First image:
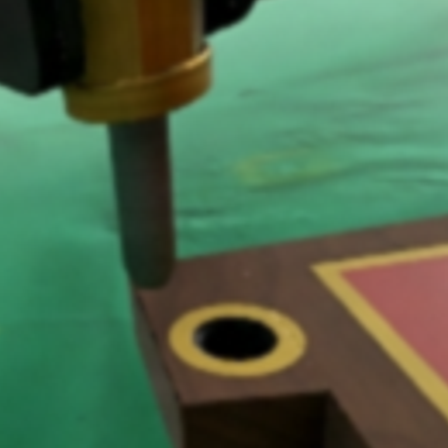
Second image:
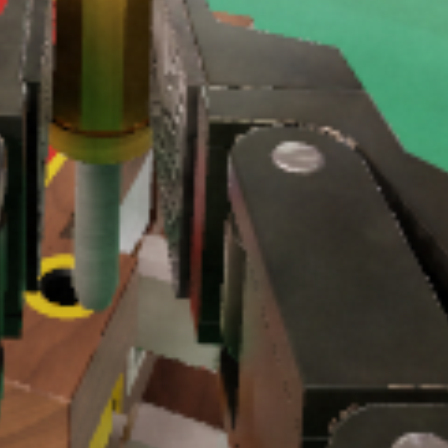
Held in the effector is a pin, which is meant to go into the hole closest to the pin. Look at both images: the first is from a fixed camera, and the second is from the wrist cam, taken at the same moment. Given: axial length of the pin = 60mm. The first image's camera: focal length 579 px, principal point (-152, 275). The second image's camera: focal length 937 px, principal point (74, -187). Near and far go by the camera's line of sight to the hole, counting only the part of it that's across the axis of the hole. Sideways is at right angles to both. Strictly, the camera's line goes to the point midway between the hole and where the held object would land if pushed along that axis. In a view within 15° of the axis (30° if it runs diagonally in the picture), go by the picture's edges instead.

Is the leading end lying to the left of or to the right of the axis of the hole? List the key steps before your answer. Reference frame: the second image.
Leading end at (94, 303), hole at (66, 285)
Gap along the axis ≈ 4.6 mm
Pushed straight in, it lands at (94, 332)
Its miss has a component of 28.7 px to the right
Scale that way ≈ 7.18 px/mm
Offset = 28.7 / 7.18 = 4.0 mm
Answer: right

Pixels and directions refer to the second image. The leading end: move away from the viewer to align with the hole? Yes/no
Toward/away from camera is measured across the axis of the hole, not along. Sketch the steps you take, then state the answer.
The second image: leading end at (94, 303), hole at (66, 285)
The first image: leading end at (151, 281), hole at (233, 337)
Let g be the gap along the axis, d the offset away from the second image's camera, and s the offset to the right in the second image
s ≈ 4.0 mm
In the second image it looks -2.0 mm out along the axis: 0.78 g + 0.62 d - 0.01 s = -2.0
In the first image it looks 6.7 mm out along the axis: 0.78 g - 0.5 d - 0.36 s = 6.7
Solving: g = 4.7 mm, d = -9.0 mm
Answer: yes

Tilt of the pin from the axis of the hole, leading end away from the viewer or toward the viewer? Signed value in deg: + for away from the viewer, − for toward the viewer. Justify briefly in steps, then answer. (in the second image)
If it were straight, the pin would be seen about 51° from end-on
It's seen about 53° from end-on
Its upper end leans 53 - 51 = 2° away from the viewer, so its leading end points toward the viewer
Answer: -2

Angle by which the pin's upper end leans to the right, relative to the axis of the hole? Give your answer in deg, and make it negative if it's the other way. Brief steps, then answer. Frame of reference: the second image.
Leading end at (94, 303)
30 mm back along its center line: (100, 93)
If it were straight, that would be at (100, 96)
The difference has a component of 0.5 px to the right
At about 7.85 px/mm, that's 0.5 / 7.85 = 0.1 mm
Its upper end leans asin(0.1 / 30) = 0° that way
Answer: 0
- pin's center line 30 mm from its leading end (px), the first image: (130, 40)
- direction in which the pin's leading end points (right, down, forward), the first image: [0.32, 0.82, 0.47]
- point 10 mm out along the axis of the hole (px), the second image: (67, 223)
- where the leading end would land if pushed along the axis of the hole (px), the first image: (154, 311)
